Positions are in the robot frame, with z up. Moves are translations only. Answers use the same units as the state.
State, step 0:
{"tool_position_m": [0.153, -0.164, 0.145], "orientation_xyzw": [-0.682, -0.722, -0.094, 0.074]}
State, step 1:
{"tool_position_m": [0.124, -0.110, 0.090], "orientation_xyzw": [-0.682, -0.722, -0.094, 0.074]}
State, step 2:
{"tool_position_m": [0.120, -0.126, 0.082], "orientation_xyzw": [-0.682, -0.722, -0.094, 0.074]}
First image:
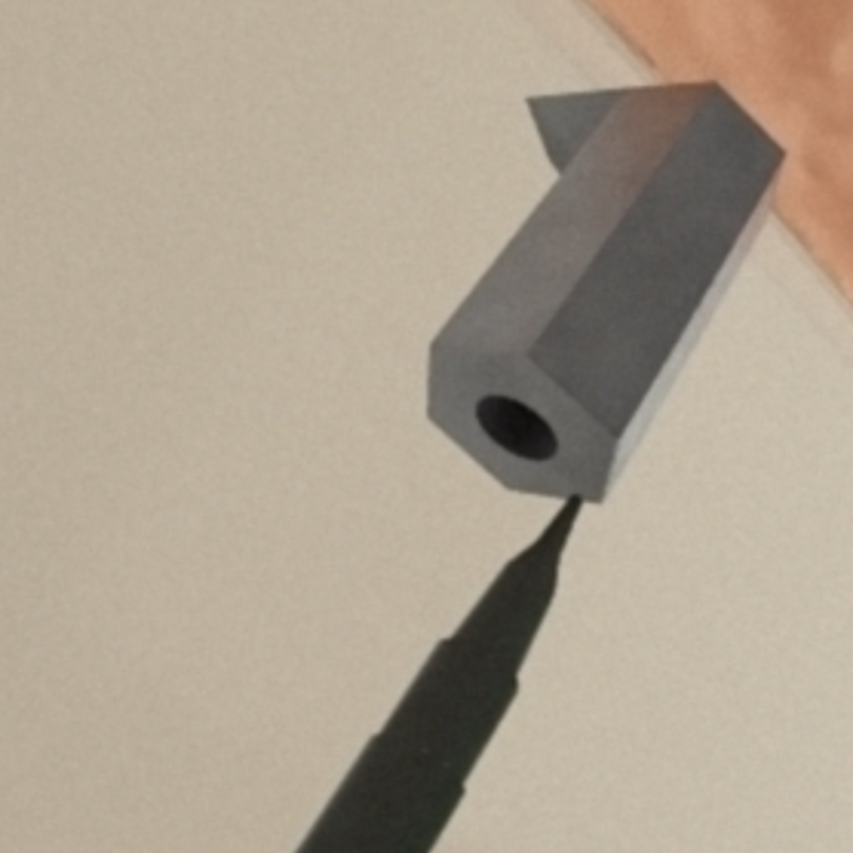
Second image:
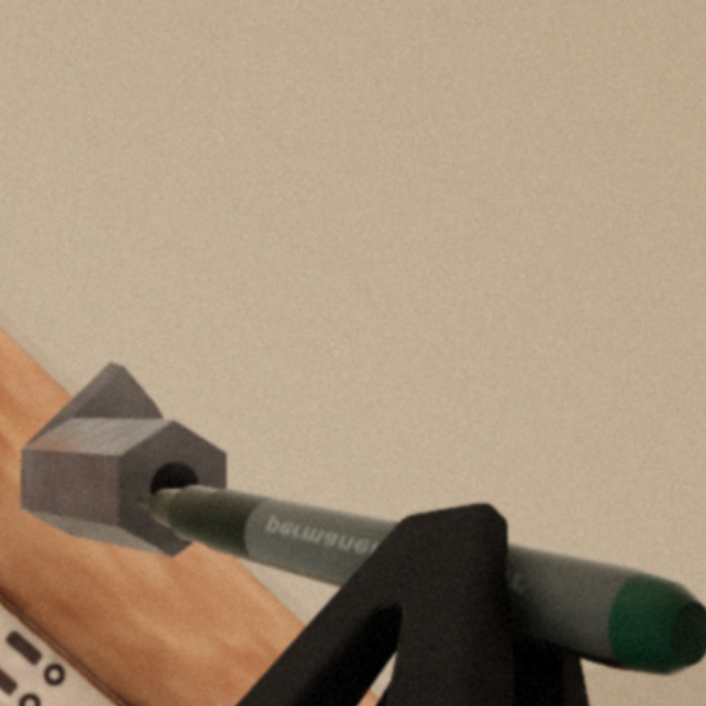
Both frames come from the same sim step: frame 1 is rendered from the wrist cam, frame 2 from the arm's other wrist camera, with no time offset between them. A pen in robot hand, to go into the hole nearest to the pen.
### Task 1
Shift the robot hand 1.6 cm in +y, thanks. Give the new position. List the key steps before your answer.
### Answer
Now at [0.120, -0.126, 0.082]
Move by [0.000, 0.016, 0.000]
x: 0.120 + 0.000 = 0.120
y: -0.126 + 0.016 = -0.110
z: 0.082 + 0.000 = 0.082
Answer: [0.120, -0.110, 0.082]

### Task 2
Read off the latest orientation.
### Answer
[-0.682, -0.722, -0.094, 0.074]

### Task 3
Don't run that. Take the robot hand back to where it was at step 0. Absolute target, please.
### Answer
[0.153, -0.164, 0.145]
